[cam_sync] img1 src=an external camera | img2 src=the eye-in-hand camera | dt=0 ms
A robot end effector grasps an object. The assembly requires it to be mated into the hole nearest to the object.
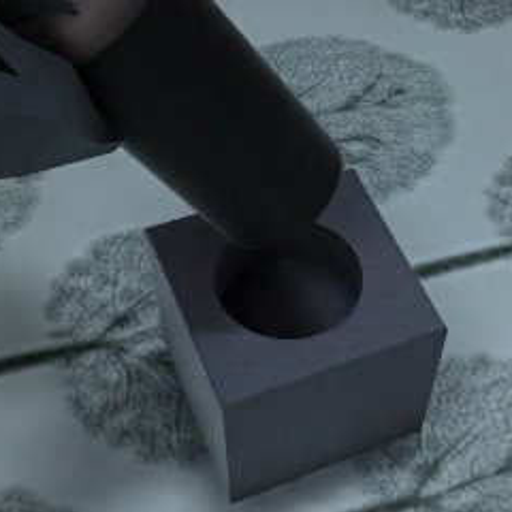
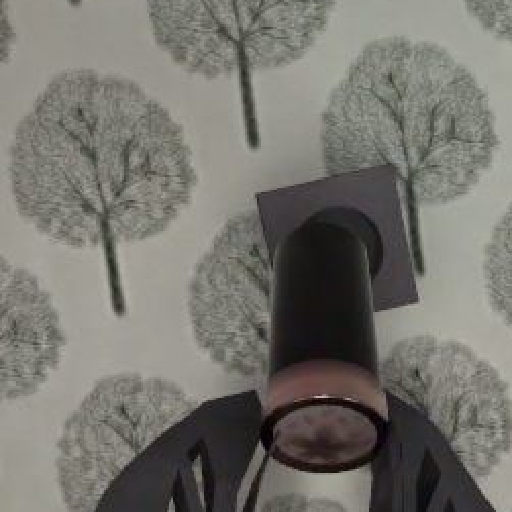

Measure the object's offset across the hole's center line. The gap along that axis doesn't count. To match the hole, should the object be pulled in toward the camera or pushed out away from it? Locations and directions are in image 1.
Pulled in
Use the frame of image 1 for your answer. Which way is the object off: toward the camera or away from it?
Away from the camera, 5.7 mm.
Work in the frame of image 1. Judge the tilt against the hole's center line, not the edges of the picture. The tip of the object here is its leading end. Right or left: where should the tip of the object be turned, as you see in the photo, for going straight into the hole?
left
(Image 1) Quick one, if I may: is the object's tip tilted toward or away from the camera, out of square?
Away
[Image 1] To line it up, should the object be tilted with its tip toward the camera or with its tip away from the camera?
Tilt it 2° with its tip toward the camera.
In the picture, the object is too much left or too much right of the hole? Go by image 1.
Too much left
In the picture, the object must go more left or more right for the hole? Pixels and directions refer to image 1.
More right
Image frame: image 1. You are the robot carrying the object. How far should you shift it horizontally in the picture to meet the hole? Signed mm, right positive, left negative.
+1.5 mm
